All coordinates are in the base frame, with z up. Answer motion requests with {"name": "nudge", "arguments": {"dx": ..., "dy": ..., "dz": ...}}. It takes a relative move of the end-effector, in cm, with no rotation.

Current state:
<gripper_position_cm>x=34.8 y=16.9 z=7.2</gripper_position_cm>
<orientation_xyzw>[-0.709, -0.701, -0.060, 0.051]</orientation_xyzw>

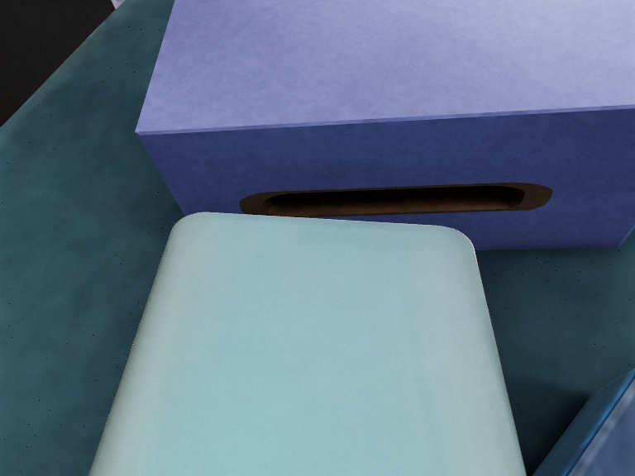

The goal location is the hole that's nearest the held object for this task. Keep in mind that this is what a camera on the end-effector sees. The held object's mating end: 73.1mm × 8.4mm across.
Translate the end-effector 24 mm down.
{"name": "nudge", "arguments": {"dx": 0.0, "dy": 0.0, "dz": -2.4}}
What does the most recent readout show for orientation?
[-0.709, -0.701, -0.060, 0.051]
